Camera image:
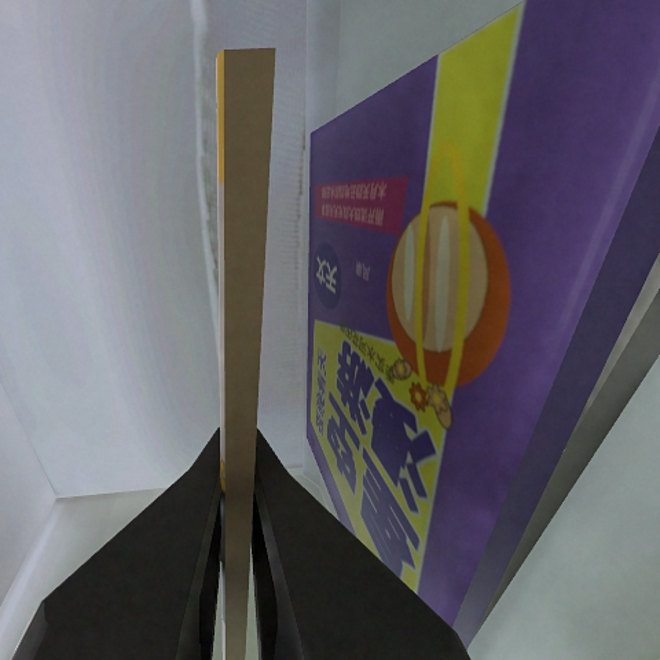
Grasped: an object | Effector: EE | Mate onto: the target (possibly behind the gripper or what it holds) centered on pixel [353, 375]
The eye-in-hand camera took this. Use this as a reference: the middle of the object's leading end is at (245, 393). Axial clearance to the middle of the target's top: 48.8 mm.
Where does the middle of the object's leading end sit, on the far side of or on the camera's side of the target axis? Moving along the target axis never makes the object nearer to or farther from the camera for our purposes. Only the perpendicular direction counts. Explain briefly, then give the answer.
Leading end at (245, 393), target at (353, 375)
Gap along the axis ≈ 48.8 mm
Pushed straight on, it lands at (344, 383)
Its miss has a component of 10.0 px away from the camera
Scale that way ≈ 0.8 px/mm
Offset = 10.0 / 0.8 = 12.5 mm
=> far side

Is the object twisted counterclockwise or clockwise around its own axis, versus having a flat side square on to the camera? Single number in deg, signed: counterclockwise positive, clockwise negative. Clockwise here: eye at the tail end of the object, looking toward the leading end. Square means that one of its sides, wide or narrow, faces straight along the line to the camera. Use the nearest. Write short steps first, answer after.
Across its leading end, its midline runs from (241, 533) to (252, 144)
Square to the camera, that would run from (243, 650) to (247, 202)
So it's rolled about 35° clockwise
=> -35

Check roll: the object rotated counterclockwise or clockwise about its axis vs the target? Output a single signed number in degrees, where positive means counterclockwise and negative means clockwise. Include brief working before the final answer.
Across its leading end, its midline runs from (241, 533) to (252, 144)
Matched to the target, that would run from (241, 530) to (253, 143)
So it's rolled about 1° counterclockwise
=> 1

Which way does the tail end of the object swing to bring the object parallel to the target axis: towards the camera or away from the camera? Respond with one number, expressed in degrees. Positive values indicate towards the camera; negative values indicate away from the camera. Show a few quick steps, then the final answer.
If it were straight, the object would be seen about 88° from end-on
It's seen about 88° from end-on
Its tail end leans 88 - 88 = 0°
=> 0

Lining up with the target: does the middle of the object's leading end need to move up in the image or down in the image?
up

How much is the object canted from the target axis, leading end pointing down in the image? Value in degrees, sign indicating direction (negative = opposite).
7

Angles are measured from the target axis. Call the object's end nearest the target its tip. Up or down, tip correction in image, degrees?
Up 7°
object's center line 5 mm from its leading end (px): (235, 393)
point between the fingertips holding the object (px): (237, 440)
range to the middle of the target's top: 15.0 cm
